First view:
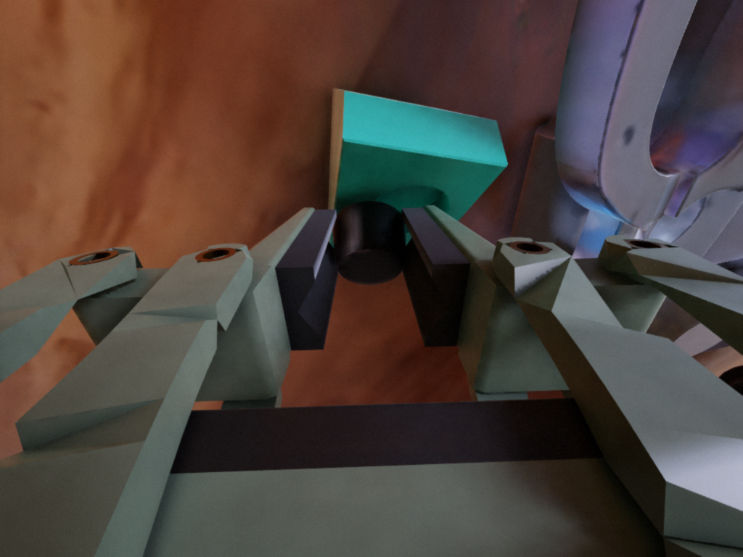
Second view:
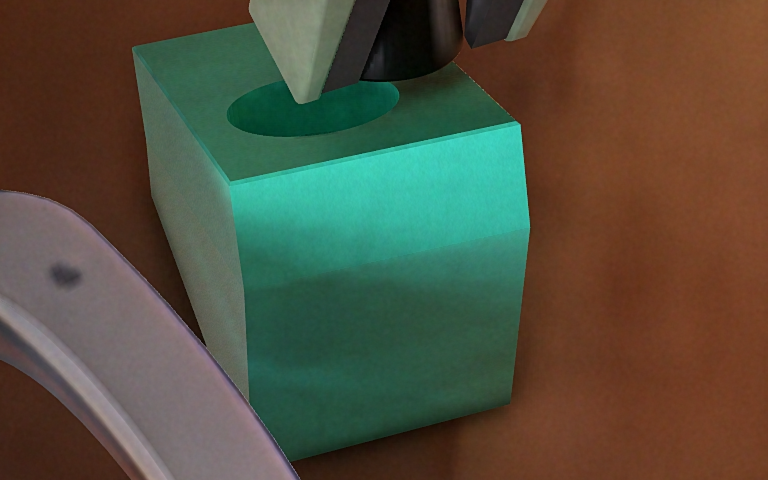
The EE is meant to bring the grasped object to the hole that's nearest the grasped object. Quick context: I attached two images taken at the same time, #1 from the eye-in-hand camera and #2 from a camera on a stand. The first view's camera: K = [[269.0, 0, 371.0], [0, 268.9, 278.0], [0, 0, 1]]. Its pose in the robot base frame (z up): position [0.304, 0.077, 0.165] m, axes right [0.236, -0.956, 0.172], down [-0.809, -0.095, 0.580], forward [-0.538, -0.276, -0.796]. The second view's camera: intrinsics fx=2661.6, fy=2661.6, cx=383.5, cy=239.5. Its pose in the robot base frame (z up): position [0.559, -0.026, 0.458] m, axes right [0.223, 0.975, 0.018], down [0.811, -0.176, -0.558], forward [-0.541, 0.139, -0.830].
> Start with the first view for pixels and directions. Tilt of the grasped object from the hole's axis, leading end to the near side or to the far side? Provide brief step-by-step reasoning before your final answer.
If it were straight, the grasped object would be seen about 58° from end-on
It's seen about 48° from end-on
Its tail end leans 58 - 48 = 10° to the near side, so its leading end points to the far side
=> far side

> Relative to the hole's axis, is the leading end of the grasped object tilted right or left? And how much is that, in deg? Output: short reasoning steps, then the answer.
Leading end at (369, 227)
10 mm back along its center line: (369, 247)
If it were straight, that would be at (369, 250)
The difference has a component of 0.8 px right
At about 2.63 px/mm, that's 0.8 / 2.63 = 0.3 mm
Its tail end leans asin(0.3 / 10) = 2° that way, so its leading end points left
=> 2 degrees left

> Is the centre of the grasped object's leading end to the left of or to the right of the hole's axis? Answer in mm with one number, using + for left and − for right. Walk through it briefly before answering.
Leading end at (369, 227), hole at (409, 211)
Gap along the axis ≈ 7.1 mm
Pushed straight in, it lands at (369, 212)
Its miss has a component of 40.7 px left
Scale that way ≈ 2.48 px/mm
Offset = 40.7 / 2.48 = 16.4 mm
=> 16.4

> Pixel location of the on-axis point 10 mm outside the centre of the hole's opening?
(411, 233)

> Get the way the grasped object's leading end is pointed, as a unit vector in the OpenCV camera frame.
[-0.03, -0.85, 0.52]

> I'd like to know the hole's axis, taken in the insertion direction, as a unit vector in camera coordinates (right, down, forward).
[-0.01, -0.93, 0.37]

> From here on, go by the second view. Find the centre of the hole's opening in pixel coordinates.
(312, 104)

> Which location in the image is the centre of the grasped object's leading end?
(386, 45)

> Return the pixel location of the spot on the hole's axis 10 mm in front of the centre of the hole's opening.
(306, 53)

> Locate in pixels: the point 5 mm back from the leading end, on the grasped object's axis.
(385, 21)

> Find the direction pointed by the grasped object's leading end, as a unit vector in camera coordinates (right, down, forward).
[0.04, 0.84, 0.53]

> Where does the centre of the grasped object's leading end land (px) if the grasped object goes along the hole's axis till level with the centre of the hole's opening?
(390, 81)
